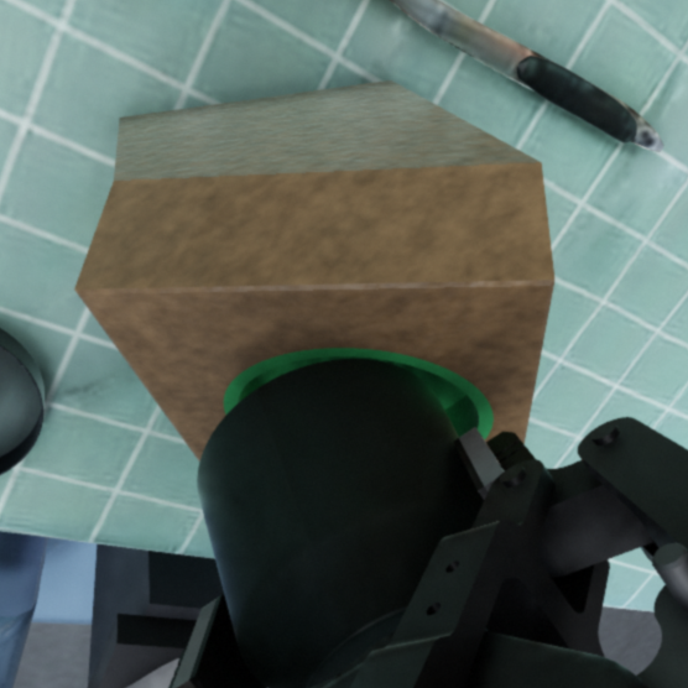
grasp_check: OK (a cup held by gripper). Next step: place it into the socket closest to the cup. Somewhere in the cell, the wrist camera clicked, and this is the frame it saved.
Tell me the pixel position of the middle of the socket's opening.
[357, 420]
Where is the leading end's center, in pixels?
[328, 465]
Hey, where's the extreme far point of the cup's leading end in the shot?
[338, 547]
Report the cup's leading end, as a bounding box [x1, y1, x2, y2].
[197, 358, 447, 554]
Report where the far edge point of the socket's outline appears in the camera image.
[351, 467]
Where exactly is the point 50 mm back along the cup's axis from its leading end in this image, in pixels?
[383, 607]
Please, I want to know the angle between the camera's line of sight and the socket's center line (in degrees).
63 degrees
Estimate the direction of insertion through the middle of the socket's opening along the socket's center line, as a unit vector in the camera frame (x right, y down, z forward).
[0.07, -0.83, 0.55]
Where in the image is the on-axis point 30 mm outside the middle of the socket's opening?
[350, 510]
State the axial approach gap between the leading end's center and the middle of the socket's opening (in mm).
20.2 mm
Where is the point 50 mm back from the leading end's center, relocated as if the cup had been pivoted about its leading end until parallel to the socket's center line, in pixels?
[310, 646]
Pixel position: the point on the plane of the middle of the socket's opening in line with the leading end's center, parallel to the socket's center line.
[333, 404]
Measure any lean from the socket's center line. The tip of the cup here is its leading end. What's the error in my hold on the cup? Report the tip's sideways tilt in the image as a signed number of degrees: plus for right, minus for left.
-20°
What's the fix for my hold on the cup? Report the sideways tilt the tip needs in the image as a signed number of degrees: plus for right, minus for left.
20°
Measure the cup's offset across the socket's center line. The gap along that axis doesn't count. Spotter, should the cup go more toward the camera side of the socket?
No
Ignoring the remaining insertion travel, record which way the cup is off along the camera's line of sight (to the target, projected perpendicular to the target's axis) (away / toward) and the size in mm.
Toward, 9.4 mm
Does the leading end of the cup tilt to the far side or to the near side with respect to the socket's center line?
far side
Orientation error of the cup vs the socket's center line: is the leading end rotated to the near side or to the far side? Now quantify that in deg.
far side, 24 degrees
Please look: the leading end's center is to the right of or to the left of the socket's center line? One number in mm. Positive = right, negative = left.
-7.8
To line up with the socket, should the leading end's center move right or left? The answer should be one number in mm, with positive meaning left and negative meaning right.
-7.8
